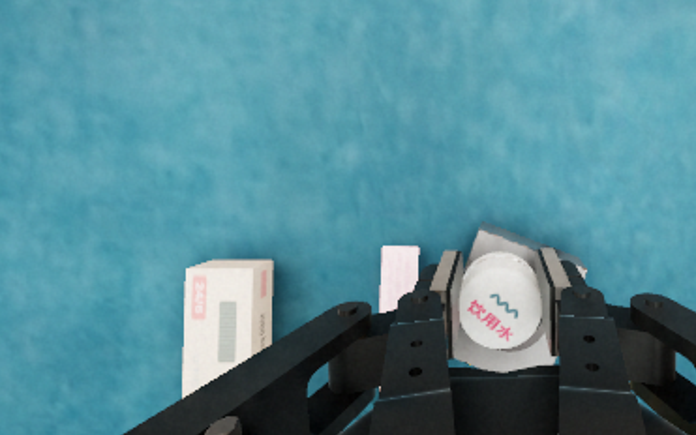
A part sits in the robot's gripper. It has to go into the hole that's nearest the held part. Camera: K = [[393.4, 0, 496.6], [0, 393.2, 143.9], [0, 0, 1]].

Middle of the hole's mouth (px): (510, 311)
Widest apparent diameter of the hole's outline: 81 px
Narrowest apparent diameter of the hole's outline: 79 px
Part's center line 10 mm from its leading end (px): (499, 301)
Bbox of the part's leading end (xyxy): [461, 252, 537, 326]
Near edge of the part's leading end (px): (500, 252)
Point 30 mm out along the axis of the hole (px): (511, 345)
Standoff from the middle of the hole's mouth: 4 mm
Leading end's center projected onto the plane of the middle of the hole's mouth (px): (499, 286)
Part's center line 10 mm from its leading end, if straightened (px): (499, 298)
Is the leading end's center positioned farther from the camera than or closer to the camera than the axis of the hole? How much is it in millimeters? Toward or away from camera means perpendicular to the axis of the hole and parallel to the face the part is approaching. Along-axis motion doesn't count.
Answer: 10 mm closer
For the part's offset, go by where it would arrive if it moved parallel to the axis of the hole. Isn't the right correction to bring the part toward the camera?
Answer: No
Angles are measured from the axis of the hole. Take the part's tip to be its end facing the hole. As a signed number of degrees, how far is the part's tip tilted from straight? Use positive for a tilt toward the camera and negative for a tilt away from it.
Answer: +7.5°
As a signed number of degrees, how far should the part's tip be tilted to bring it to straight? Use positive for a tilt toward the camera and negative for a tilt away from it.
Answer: -7.5°
